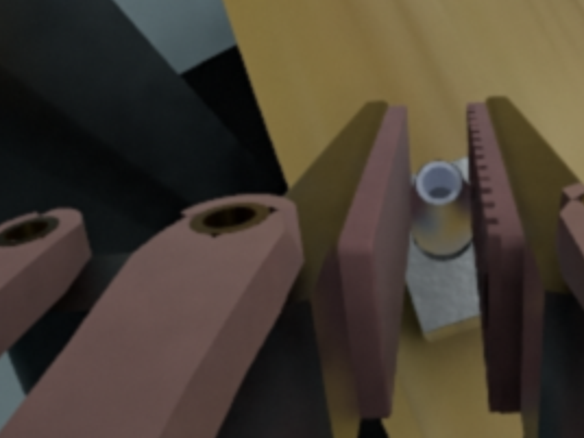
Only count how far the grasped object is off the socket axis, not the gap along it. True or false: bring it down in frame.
False
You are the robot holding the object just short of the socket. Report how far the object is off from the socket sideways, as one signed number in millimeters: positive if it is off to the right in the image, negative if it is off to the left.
+0.8 mm
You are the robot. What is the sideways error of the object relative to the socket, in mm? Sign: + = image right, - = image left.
+0.8 mm
